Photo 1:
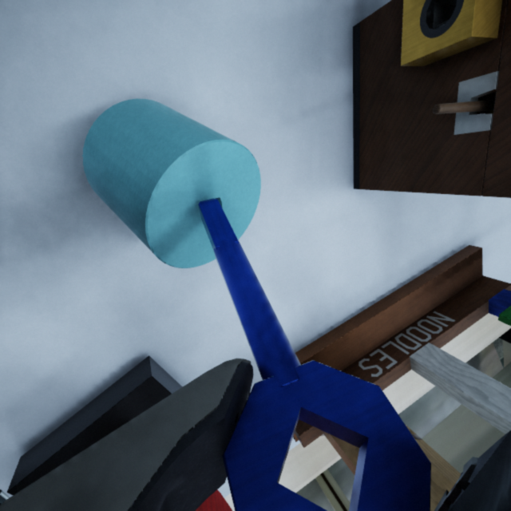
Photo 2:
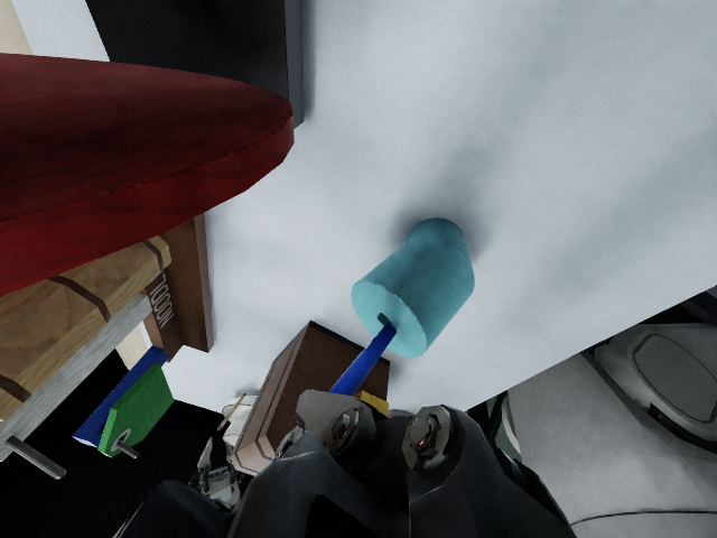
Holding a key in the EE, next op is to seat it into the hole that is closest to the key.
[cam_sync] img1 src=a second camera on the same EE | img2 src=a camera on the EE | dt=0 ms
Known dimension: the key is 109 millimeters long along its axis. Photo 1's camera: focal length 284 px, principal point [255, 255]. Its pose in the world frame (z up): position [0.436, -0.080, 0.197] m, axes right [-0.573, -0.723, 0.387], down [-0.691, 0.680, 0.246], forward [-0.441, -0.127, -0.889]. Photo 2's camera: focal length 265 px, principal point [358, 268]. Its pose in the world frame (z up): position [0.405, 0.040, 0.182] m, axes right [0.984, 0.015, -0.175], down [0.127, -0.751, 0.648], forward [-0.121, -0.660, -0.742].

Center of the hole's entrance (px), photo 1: [212, 211]
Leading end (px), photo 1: [207, 205]
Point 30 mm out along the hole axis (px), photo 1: [260, 247]
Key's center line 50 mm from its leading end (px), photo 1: [248, 296]
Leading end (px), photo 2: [390, 328]
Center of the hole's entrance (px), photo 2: [384, 320]
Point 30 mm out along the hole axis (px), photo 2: [351, 353]
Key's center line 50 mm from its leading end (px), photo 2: [347, 384]
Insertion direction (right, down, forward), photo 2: [0.68, -0.53, 0.51]
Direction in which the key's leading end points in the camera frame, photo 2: [0.49, -0.33, 0.81]
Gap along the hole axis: 2.4 mm
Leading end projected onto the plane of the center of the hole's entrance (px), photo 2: [392, 326]
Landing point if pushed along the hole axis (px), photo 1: [204, 203]
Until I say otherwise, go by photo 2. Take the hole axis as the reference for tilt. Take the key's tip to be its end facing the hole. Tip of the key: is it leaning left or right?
Left.
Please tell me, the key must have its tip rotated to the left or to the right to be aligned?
To the right.
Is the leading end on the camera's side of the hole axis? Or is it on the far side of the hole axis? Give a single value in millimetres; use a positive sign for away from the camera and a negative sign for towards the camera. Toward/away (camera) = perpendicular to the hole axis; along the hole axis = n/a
-3.1
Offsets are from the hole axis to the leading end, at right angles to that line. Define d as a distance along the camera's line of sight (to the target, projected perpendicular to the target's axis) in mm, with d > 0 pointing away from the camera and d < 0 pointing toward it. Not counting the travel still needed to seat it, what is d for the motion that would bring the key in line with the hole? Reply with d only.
3.1
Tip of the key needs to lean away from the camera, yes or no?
No
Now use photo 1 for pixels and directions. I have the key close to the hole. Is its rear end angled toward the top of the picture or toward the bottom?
Bottom
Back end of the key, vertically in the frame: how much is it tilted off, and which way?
16.5°, down
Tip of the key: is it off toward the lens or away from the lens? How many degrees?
Away from the lens, 16.6°
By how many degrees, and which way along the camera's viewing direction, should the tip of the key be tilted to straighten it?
16.6° toward the camera
